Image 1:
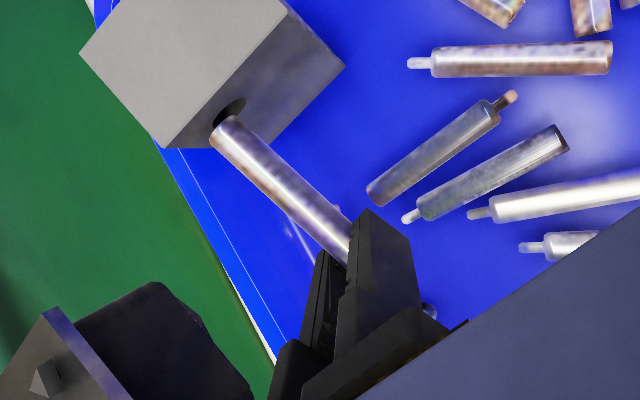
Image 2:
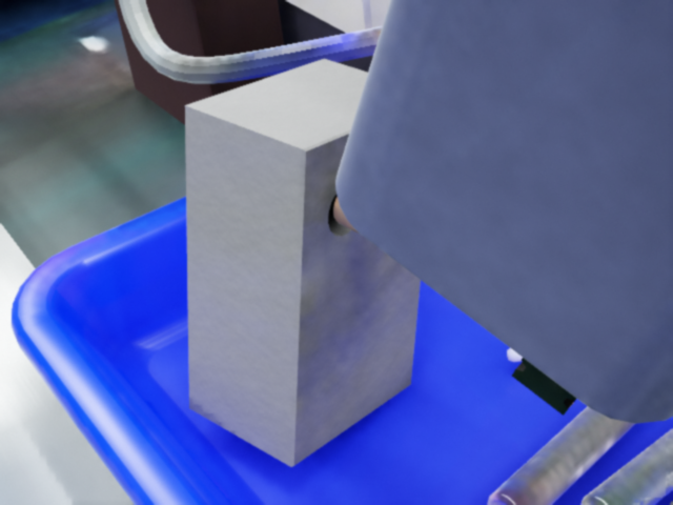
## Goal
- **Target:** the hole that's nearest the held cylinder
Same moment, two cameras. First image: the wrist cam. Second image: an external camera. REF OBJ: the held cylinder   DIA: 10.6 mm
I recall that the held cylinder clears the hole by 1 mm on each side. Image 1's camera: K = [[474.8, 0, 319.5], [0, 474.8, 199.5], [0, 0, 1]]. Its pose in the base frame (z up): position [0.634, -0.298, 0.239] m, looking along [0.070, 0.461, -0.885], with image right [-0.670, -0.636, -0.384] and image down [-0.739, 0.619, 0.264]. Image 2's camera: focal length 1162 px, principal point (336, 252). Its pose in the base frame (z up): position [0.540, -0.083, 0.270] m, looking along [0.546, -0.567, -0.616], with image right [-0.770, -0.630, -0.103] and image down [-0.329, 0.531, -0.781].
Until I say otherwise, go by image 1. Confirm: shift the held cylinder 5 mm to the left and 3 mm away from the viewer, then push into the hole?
No. That move goes the wrong way. Swing the held cylinder's rear end 5° to the left and 5° toward the viewer, pivoting on its leading end. Shift the held cylinder 5 mm to the right and 3 mm away from the viewer. Then push it straight in.
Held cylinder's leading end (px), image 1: (221, 128)
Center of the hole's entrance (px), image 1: (229, 113)
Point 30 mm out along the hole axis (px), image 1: (298, 189)
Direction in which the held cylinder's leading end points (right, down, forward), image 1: [-0.74, -0.68, -0.02]
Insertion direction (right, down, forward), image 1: [-0.67, -0.74, 0.07]
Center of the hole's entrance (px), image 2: (346, 208)
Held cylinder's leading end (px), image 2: (347, 199)
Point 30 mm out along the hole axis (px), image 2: (460, 253)
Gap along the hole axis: 3 mm
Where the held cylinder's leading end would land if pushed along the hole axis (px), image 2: (337, 195)
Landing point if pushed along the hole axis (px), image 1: (215, 121)

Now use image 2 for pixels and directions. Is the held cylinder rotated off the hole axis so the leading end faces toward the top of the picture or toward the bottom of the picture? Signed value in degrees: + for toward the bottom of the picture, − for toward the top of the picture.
-4

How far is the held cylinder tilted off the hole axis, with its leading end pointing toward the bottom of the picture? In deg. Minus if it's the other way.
-4
